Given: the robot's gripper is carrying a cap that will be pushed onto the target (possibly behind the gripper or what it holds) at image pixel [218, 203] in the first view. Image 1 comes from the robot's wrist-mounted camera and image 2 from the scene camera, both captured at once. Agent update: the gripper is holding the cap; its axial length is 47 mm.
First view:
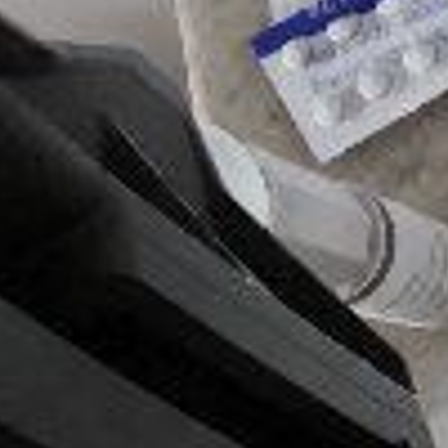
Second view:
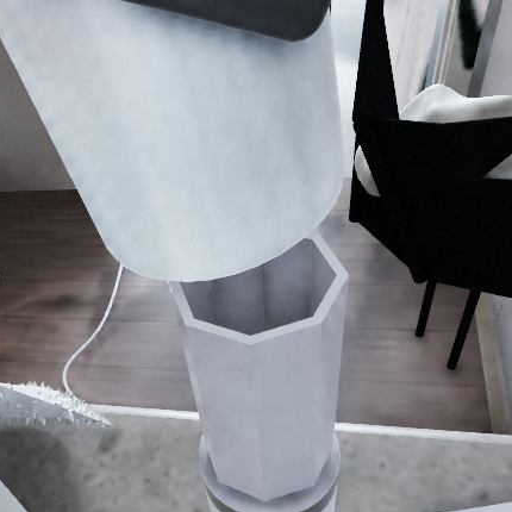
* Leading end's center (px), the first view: (191, 208)
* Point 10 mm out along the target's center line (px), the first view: (190, 193)
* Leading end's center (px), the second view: (221, 206)
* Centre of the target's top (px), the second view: (255, 277)
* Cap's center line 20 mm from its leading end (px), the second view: (170, 37)
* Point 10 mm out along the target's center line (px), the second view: (251, 217)
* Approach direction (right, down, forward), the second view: [0.17, 0.62, 0.77]
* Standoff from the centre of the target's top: 12.2 mm
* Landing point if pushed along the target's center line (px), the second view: (229, 280)
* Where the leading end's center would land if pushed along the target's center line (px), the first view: (225, 220)
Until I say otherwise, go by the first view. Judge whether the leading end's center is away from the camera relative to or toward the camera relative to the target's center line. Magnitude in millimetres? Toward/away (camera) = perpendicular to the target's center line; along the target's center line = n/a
Toward, 2.5 mm
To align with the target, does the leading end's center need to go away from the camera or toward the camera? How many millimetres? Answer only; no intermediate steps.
Away, 2.5 mm
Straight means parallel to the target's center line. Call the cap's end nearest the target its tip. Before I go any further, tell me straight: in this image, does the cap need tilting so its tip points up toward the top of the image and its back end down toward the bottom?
No
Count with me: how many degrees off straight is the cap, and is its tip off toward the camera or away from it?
5 degrees, away from the camera.
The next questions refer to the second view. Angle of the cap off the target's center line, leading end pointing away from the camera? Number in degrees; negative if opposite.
-1
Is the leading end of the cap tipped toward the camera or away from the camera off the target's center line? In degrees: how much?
Toward, 1°
